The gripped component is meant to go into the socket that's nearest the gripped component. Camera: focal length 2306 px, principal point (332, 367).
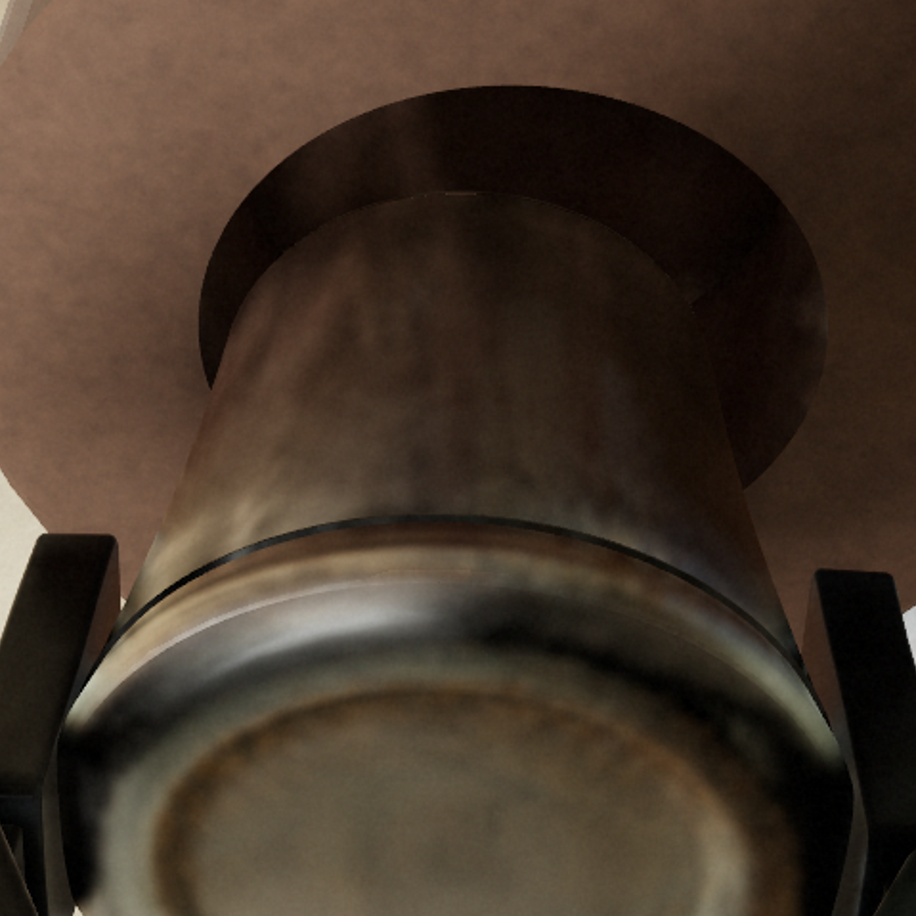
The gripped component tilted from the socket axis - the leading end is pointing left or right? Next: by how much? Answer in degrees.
0 degrees
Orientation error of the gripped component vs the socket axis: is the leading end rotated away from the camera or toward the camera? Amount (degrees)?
Away, 1 degree
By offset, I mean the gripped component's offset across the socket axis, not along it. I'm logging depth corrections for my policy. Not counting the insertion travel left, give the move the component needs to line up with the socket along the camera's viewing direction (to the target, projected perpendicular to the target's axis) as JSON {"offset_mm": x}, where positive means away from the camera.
{"offset_mm": -3.4}
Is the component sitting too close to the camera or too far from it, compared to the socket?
Too far
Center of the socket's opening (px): (509, 346)
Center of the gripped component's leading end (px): (465, 385)
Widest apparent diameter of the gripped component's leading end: 487 px
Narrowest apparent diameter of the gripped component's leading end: 369 px
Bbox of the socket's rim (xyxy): [199, 85, 827, 565]
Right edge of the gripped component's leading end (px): (711, 392)
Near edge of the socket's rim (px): (519, 82)
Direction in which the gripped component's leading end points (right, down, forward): [0.07, -0.64, 0.77]
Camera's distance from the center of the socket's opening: 23.1 cm
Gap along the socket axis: 2.2 mm
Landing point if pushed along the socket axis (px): (466, 371)
